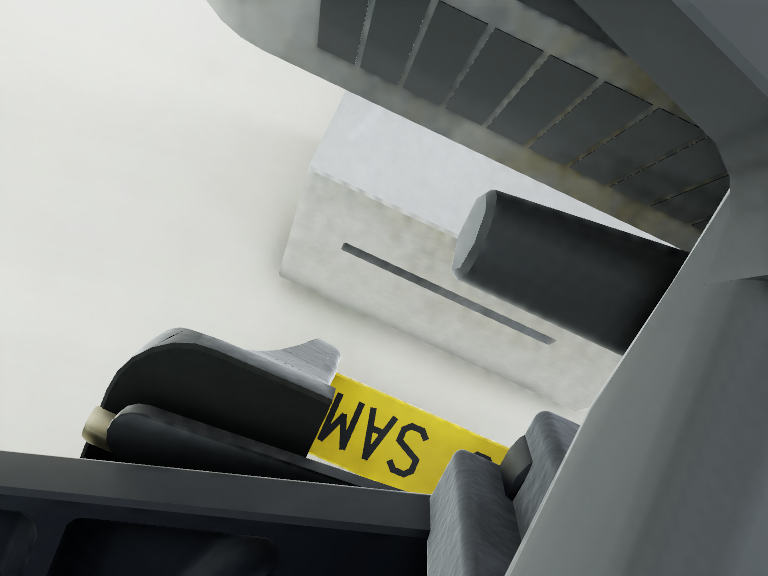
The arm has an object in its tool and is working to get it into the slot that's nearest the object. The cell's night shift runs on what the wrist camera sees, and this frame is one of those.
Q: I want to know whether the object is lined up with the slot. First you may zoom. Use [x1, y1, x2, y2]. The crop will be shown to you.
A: [230, 126, 680, 576]
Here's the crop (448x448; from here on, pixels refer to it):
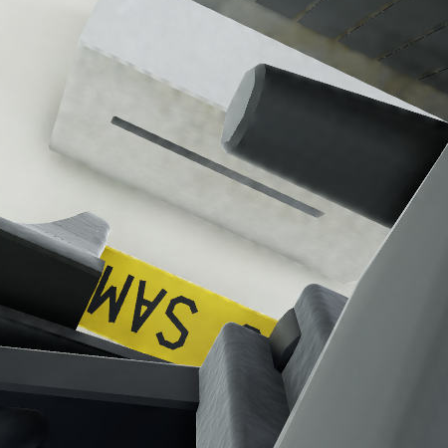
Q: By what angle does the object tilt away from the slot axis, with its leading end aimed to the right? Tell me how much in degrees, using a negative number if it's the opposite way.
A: +2
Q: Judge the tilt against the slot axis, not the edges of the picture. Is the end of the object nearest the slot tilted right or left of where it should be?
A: right
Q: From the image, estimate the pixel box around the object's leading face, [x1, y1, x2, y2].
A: [99, 241, 318, 338]
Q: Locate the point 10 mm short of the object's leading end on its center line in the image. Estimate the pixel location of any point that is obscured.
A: [189, 334]
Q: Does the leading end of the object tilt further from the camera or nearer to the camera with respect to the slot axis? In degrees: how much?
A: 16° nearer
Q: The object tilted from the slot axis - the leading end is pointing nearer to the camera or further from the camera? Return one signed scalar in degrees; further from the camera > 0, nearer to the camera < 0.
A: -16
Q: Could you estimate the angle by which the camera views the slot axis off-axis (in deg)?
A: 69
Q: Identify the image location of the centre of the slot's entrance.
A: [217, 168]
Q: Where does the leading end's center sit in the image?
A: [208, 290]
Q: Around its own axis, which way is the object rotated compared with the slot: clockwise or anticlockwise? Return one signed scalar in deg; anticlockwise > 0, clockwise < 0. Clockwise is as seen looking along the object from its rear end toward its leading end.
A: +1
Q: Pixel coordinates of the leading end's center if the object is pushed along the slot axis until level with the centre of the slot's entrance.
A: [250, 179]
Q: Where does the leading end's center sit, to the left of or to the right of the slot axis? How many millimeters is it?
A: 7.5 mm right
